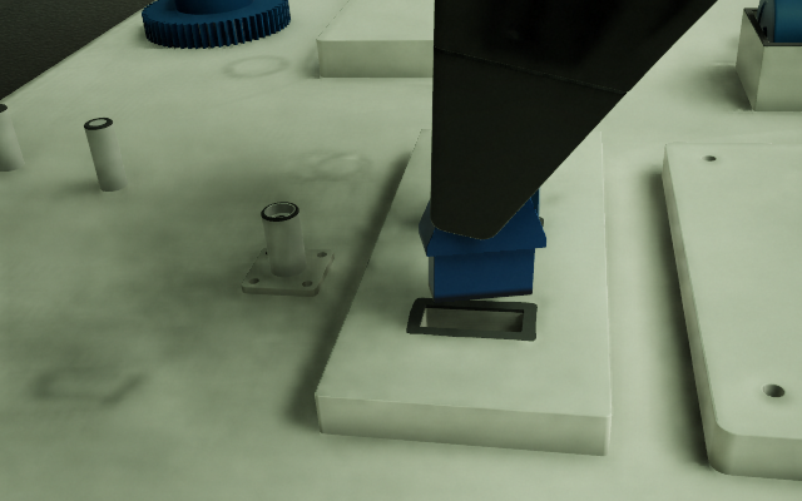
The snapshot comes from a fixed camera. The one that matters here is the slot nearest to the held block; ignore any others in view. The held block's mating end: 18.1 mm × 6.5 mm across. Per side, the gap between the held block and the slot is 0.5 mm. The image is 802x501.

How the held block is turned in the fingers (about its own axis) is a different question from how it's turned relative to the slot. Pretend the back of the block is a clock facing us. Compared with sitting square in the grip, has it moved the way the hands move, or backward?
It has moved backward, 13°.
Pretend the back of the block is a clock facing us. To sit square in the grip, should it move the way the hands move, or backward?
It should move the way the hands move, 13°.
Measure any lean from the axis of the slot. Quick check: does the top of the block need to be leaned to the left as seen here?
Yes.
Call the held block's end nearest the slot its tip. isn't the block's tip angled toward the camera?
yes
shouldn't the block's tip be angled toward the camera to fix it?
no
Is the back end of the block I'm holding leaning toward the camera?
No.
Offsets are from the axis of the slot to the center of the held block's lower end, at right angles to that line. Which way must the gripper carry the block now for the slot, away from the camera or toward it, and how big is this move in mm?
Away from the camera, 1.0 mm.
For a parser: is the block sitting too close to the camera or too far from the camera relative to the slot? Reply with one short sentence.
It is too close to the camera.
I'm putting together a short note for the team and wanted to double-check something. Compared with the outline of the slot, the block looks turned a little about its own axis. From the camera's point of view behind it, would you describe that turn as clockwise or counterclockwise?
Counterclockwise
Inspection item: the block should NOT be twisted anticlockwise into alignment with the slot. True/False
True
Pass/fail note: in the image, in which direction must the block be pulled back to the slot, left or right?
Left
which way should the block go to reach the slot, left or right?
left
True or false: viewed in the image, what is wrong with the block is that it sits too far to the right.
True
